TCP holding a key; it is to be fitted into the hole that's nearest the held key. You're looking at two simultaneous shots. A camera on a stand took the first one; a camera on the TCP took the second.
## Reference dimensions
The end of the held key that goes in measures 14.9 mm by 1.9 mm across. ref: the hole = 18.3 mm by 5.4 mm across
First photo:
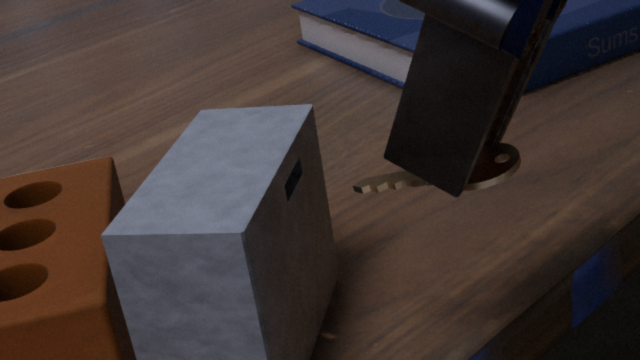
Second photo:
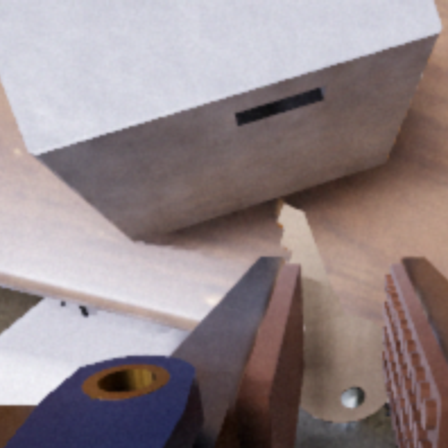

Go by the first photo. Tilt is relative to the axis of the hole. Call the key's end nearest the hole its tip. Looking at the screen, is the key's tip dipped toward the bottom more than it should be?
Yes
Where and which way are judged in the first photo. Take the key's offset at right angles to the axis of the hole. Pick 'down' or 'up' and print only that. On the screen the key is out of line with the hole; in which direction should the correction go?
up
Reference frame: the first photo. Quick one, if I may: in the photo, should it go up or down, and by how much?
Up, 3.0 mm
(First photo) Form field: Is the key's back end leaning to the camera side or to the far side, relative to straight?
The back end leans 5° to the camera side.
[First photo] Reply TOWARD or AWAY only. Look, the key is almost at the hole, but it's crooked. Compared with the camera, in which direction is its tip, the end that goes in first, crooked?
AWAY
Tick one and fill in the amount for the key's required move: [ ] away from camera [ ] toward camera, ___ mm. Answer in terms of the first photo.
Away from camera, 4.6 mm
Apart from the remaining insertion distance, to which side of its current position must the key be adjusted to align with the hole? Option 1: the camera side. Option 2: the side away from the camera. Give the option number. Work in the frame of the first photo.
2
